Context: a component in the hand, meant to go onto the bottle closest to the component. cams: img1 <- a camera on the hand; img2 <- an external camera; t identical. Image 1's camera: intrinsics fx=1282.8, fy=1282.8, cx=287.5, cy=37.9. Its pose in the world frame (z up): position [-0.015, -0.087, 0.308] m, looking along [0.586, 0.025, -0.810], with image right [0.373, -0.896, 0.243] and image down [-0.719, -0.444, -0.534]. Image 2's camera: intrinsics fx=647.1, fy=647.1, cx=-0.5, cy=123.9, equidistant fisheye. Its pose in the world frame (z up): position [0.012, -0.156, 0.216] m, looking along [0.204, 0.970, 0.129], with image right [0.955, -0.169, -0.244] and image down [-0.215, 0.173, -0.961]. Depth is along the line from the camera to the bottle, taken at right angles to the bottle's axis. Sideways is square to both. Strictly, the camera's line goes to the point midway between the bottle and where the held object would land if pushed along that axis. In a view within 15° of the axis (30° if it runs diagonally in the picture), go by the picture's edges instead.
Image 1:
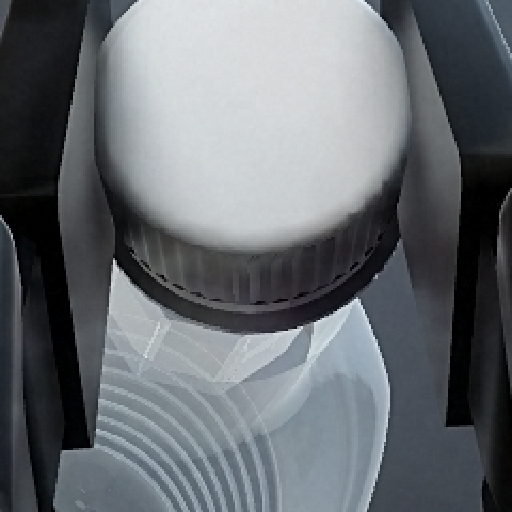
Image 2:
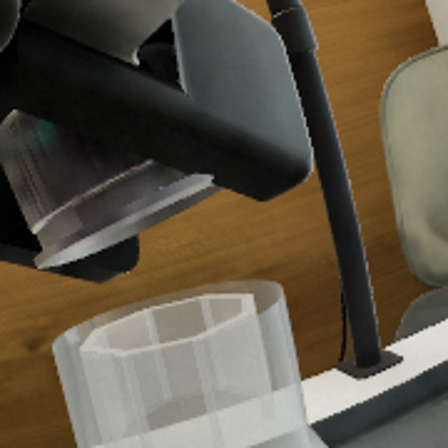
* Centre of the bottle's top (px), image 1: (221, 241)
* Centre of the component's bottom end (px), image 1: (252, 182)
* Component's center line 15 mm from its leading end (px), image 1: (250, 100)
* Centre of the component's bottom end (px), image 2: (149, 222)
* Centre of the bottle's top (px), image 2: (168, 321)
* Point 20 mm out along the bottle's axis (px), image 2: (127, 154)
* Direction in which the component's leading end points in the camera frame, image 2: [0.39, 0.87, -0.29]
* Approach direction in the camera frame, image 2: [0.24, 0.96, -0.13]
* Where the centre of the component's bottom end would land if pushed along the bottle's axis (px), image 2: (173, 320)
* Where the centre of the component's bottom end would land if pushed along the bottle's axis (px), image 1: (225, 238)
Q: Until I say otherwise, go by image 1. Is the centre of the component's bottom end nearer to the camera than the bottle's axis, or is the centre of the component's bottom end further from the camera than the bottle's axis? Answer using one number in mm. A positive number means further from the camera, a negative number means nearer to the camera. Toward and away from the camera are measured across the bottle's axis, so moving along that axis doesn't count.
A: 0
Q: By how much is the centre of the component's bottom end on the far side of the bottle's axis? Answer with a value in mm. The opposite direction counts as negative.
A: 0
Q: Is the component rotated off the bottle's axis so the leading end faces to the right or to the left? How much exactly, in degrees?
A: Right, 11°
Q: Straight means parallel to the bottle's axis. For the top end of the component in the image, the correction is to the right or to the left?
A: right
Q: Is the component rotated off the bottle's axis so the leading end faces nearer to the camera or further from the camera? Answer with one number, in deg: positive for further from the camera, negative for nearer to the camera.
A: 7
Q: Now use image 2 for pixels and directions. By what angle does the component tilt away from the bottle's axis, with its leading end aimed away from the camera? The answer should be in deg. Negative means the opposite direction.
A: -8
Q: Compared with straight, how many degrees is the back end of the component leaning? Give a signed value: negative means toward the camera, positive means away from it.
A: +8°
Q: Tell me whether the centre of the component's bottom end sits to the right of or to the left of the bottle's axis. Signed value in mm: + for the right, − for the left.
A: 0
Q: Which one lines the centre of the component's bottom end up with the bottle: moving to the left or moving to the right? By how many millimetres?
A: 0 mm
